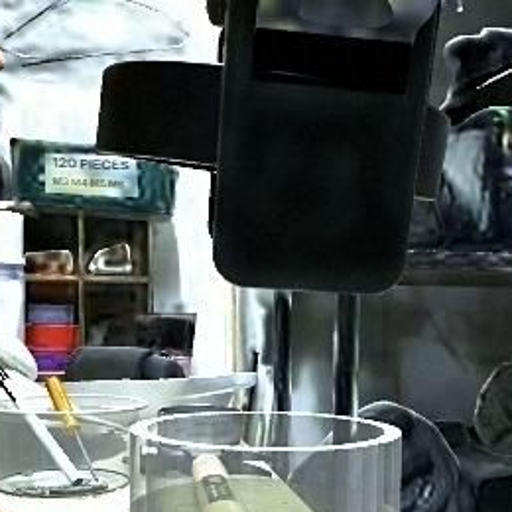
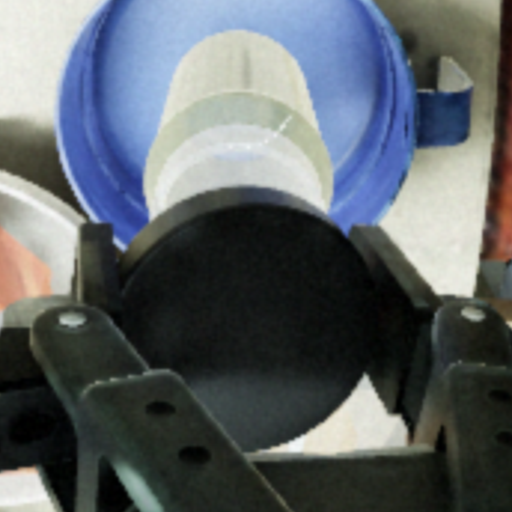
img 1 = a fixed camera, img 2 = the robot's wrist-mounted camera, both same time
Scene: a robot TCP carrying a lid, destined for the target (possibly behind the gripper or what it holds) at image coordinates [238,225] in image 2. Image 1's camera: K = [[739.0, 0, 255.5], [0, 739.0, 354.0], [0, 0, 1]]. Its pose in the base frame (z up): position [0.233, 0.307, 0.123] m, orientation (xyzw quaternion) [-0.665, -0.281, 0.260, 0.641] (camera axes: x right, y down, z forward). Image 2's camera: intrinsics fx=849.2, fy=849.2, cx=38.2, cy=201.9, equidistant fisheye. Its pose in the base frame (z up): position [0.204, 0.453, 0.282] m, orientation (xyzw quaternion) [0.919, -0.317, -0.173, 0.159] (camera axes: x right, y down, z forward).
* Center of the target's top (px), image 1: (265, 427)
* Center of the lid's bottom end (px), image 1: (266, 177)
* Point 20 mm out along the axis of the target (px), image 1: (267, 294)
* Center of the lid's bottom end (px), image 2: (236, 312)
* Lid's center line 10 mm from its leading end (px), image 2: (246, 336)
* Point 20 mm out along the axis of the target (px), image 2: (237, 267)
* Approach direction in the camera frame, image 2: [0.22, -0.40, 0.89]
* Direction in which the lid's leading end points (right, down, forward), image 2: [0.04, -0.31, 0.95]
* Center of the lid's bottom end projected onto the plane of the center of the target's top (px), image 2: (238, 227)
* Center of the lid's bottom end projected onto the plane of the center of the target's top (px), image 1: (262, 427)

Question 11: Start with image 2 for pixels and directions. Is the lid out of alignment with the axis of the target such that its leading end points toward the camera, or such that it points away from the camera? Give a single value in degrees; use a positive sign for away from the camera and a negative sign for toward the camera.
+6

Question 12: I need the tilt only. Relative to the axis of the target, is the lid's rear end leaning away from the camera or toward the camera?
Toward

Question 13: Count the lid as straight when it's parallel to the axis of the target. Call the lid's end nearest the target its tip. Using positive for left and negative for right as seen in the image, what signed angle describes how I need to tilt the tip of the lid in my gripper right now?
-11°
